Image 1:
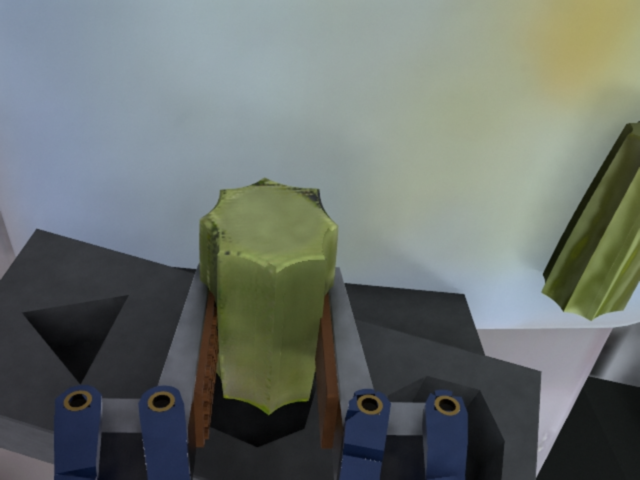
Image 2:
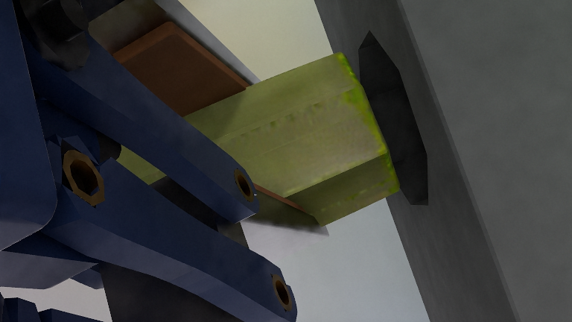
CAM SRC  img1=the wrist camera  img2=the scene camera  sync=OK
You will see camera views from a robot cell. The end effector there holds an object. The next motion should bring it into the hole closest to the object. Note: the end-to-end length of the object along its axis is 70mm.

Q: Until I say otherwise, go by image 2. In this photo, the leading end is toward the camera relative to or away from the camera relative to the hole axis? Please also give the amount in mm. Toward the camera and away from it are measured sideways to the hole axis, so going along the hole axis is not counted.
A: 5 mm away

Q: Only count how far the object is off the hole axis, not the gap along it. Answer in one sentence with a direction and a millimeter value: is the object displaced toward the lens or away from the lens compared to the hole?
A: It is displaced 5 mm away from the lens.

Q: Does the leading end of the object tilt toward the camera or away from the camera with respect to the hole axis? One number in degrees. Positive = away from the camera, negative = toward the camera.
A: -8

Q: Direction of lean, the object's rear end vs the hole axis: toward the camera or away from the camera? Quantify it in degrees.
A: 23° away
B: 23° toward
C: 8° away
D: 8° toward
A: C

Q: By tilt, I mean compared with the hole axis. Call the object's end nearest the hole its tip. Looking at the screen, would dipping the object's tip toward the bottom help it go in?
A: Yes

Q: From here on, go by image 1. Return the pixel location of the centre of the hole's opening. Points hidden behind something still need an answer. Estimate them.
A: (256, 381)

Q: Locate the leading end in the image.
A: (267, 366)

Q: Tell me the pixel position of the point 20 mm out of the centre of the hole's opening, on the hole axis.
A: (257, 356)

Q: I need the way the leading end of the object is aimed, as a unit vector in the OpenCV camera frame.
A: [-0.08, 0.72, 0.69]

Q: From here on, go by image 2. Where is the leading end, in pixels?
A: (370, 120)

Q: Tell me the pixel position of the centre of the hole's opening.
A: (389, 120)

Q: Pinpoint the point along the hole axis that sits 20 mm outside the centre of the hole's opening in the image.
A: (313, 146)

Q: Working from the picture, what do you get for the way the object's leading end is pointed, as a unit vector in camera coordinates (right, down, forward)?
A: [0.92, -0.39, -0.07]

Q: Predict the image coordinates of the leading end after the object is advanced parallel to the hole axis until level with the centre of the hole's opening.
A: (382, 116)

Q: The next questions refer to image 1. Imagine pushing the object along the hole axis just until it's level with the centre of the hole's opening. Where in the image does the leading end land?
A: (266, 370)
